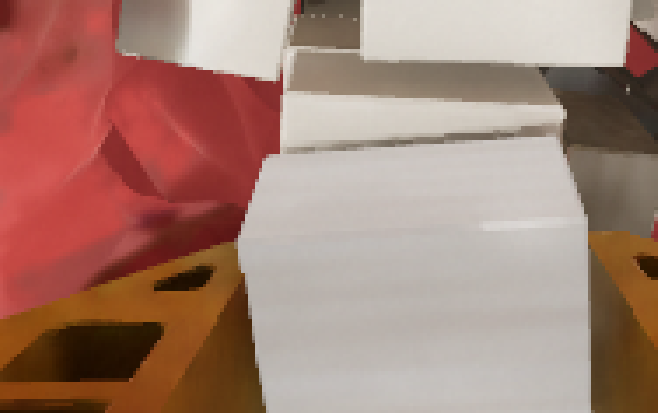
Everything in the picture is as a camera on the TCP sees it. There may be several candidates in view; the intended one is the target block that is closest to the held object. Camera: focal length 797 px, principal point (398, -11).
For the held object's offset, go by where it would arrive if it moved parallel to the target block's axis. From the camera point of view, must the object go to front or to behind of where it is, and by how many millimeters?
To front, 3.9 mm
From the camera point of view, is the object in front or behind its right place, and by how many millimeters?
Behind, 3.9 mm
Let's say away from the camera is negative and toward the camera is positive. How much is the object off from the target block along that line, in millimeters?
-3.9 mm
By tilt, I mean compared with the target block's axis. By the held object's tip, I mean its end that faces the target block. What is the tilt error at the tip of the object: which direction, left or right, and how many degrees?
Right, 4°
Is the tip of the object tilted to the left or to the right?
The tip is tilted to the right.
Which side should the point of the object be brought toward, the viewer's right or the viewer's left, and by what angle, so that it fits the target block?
The viewer's left, 4°
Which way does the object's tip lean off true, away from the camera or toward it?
Toward
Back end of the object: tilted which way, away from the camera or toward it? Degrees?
Away from the camera, 4°
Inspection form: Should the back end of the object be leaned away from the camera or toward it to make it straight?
The back end should be leaned 4° toward the camera.
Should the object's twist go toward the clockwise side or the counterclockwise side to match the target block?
clockwise
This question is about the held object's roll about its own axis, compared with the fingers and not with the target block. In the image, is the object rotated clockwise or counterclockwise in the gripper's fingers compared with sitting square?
counterclockwise
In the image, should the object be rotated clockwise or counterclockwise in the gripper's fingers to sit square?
clockwise
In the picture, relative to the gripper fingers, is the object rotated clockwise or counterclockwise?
It's rotated counterclockwise.
